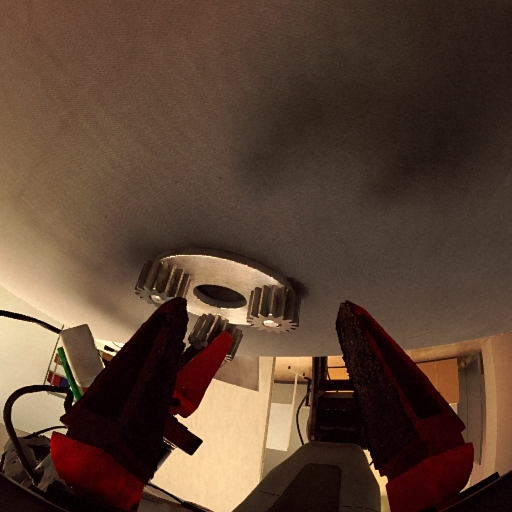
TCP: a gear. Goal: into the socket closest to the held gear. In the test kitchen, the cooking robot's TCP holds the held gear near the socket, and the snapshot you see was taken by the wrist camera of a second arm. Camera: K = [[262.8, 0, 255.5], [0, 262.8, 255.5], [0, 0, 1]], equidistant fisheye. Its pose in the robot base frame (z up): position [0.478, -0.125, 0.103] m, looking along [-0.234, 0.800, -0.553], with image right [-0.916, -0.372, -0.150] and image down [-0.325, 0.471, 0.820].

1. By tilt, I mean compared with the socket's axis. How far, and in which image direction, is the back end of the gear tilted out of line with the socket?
12° to the left
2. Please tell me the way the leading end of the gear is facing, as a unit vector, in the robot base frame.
[-0.23, 0.04, -0.97]
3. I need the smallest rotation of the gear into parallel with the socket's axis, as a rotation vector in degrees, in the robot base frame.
[-2, -13, 0]
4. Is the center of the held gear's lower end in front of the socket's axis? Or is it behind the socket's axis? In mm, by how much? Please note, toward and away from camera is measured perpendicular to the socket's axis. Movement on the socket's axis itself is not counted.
Can't tell exactly from this view: somewhere between 0.0 mm and 10.0 mm behind. I'd look again from closer, or from another side.
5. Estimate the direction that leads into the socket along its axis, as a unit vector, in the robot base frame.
[0.00, 0.00, -1.00]
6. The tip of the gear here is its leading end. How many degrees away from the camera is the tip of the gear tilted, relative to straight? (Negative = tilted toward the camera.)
5°
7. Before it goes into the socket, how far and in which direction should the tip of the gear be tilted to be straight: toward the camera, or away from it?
5° toward the camera
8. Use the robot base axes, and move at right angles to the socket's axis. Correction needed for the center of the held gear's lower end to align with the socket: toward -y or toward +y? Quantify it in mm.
0.6 mm -y
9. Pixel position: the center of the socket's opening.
(219, 297)
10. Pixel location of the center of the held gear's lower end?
(221, 326)
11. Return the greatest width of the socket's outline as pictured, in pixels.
55
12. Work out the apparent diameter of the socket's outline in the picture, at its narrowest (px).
21
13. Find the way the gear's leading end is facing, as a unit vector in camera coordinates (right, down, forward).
[0.34, -0.71, 0.62]
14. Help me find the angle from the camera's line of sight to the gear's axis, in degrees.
69
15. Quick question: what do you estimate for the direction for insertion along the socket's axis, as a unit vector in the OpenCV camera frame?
[0.15, -0.82, 0.55]
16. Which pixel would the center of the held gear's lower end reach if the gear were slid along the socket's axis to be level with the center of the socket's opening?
(226, 300)
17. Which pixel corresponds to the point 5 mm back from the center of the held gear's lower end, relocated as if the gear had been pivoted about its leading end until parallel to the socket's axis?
(220, 331)
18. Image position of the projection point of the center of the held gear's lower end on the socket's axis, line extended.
(213, 323)
